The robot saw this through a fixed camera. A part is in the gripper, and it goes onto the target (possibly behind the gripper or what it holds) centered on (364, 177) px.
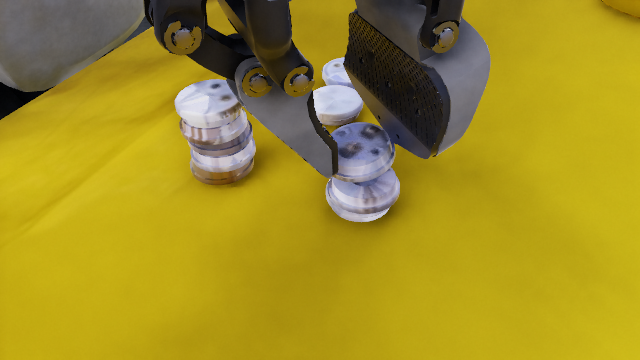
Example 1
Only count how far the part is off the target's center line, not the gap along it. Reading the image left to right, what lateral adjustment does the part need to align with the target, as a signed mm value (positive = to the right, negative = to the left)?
+2 mm

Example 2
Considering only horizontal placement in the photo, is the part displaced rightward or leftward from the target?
It's displaced leftward.

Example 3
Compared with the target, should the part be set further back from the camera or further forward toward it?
Further forward

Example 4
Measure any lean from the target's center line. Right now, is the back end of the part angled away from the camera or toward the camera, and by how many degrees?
Toward the camera, 6 degrees

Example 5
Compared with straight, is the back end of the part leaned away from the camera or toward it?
Toward the camera

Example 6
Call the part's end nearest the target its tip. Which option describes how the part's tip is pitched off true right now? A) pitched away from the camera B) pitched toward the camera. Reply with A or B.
A

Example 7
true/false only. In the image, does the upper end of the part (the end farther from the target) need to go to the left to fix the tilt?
false
